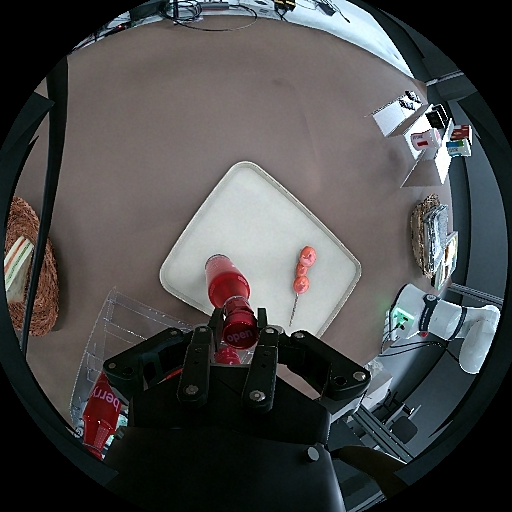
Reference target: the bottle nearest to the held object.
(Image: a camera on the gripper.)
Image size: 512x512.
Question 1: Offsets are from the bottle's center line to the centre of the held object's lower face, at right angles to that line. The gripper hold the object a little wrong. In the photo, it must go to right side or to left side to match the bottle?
Right side

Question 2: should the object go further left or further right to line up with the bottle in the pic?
further right

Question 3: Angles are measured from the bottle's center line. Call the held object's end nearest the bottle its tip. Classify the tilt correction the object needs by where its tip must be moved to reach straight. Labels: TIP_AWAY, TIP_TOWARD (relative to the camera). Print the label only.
TIP_TOWARD

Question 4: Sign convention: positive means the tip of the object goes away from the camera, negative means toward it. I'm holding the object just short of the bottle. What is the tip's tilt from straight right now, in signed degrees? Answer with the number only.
6.3

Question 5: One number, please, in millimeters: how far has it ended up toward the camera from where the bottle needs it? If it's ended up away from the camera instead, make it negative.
-4.3 mm

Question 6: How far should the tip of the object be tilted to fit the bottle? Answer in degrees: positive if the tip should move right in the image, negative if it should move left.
-14.0°

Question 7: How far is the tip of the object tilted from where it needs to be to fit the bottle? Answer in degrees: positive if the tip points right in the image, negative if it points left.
+14.0°

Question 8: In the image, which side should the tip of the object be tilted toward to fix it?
Left
